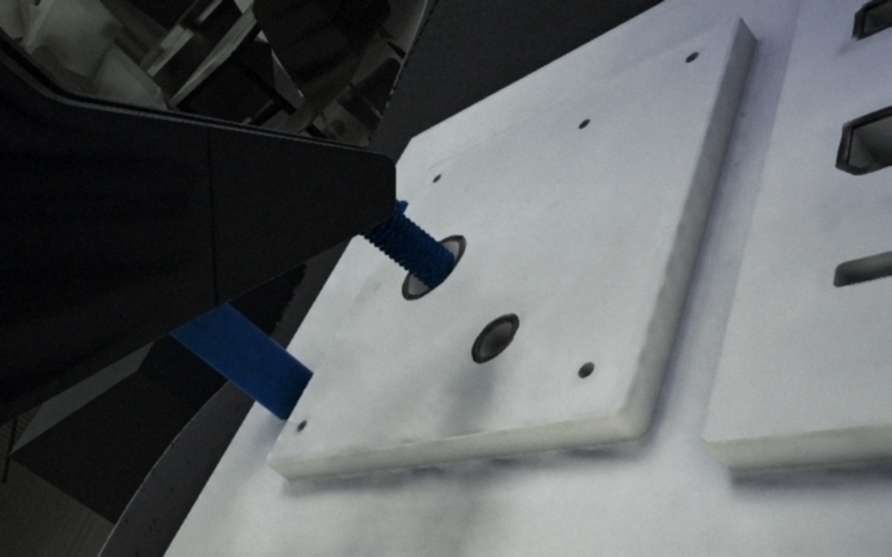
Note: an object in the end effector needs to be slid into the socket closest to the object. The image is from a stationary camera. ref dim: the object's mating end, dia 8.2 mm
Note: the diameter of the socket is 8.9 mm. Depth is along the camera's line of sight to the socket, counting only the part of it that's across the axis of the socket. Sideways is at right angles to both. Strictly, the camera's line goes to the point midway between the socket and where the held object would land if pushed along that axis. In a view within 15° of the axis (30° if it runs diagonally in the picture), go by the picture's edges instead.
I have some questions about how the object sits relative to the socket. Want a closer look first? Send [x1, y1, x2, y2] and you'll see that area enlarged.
[350, 170, 550, 370]
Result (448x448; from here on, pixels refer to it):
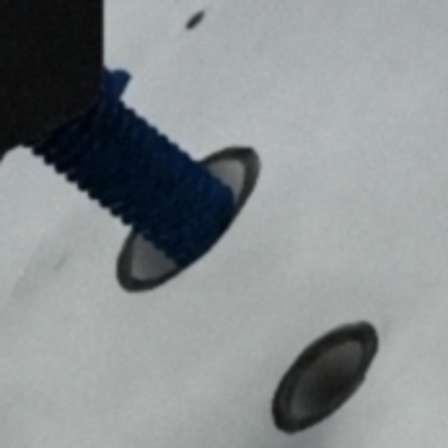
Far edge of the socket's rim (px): (306, 359)
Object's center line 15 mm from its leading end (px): (77, 127)
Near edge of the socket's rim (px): (341, 392)
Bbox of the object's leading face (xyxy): [173, 189, 238, 266]
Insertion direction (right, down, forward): [0.66, 0.63, 0.40]
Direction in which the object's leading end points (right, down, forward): [0.72, 0.56, 0.41]

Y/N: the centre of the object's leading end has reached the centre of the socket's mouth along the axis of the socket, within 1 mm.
No
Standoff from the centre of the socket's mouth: 18.7 mm
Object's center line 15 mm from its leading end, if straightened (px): (87, 114)
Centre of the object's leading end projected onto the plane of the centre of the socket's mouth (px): (340, 357)

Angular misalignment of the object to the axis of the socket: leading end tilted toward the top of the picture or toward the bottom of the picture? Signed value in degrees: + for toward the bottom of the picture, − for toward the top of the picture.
-5

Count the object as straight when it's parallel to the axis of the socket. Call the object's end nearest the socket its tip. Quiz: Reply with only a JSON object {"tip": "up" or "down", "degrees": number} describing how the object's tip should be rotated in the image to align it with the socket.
{"tip": "down", "degrees": 5}
